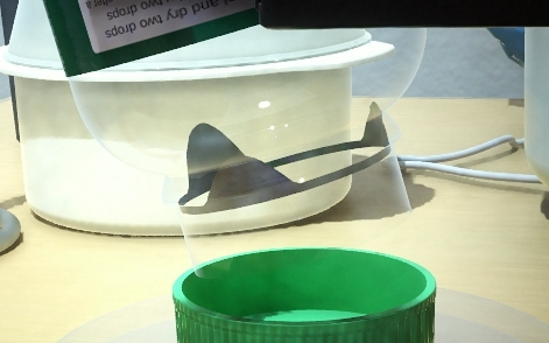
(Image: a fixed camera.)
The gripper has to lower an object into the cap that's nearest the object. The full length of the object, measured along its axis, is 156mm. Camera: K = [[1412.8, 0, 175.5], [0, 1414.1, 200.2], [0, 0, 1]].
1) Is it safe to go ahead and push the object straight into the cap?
Not yet. Tilt the object's top 14° to the right and 4° nearer to the camera, pivoting on its bottom. Then guide it straight in.

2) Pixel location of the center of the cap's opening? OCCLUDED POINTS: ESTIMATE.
(303, 284)

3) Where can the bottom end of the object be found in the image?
(302, 241)

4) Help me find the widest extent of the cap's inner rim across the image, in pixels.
246 px

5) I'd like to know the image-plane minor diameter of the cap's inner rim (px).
68 px

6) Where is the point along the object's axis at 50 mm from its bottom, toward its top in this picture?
(240, 26)

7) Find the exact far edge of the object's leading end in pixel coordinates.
(303, 220)

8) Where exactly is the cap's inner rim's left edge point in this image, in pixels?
(180, 287)

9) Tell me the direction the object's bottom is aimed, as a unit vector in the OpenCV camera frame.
[0.29, 0.95, 0.13]

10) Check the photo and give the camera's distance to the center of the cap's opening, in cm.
32.2 cm

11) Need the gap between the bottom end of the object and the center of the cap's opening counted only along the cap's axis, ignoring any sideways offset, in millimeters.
10 mm

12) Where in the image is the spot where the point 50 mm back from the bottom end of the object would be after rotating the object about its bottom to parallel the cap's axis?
(295, 18)

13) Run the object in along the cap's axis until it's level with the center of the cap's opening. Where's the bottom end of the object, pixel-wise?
(303, 284)
